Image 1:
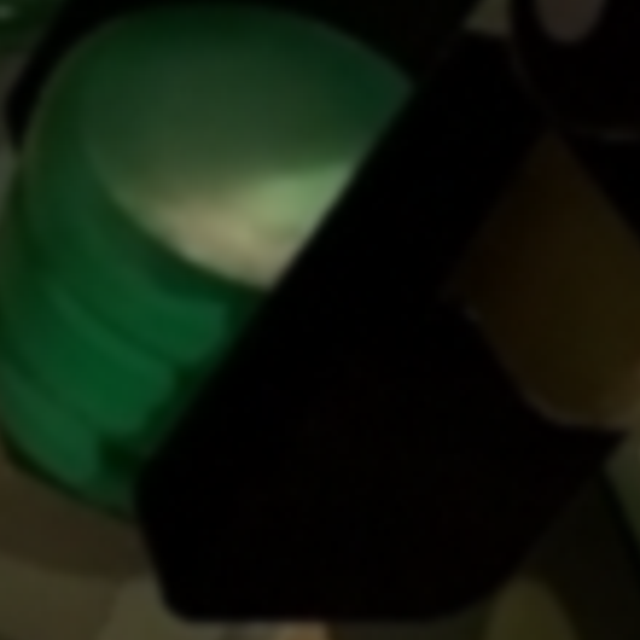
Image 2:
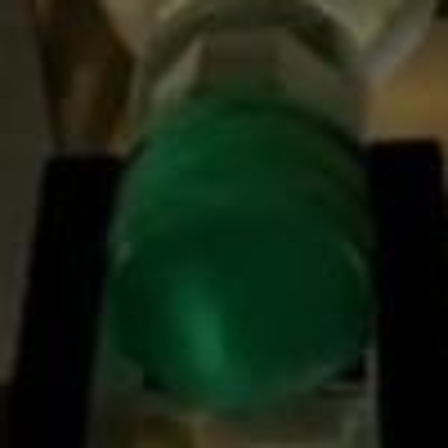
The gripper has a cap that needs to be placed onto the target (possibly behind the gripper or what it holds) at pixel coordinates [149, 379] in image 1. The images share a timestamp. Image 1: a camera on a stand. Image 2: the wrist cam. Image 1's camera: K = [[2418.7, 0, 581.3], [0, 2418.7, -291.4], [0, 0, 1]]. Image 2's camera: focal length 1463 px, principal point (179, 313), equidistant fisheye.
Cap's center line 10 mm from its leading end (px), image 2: (247, 258)

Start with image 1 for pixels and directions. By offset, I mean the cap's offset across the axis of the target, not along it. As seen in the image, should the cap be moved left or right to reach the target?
Left

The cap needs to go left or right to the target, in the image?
Left

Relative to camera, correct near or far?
Near

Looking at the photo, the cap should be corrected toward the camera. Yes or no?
Yes
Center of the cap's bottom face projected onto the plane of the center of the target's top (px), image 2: (251, 189)
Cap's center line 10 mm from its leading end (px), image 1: (231, 231)
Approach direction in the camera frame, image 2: [0.08, -0.55, 0.83]
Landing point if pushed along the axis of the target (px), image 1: (175, 370)
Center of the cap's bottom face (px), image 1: (181, 352)

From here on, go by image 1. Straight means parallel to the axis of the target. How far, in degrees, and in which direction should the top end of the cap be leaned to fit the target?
3.4° to the left

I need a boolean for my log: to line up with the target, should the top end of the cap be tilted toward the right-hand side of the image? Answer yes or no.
no
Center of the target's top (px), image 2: (246, 174)
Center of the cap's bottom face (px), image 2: (250, 198)
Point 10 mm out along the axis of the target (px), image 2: (242, 226)

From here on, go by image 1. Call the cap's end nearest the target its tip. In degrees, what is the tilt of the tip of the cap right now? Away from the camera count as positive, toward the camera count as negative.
-2.1°

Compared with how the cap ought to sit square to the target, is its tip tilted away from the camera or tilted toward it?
Toward it
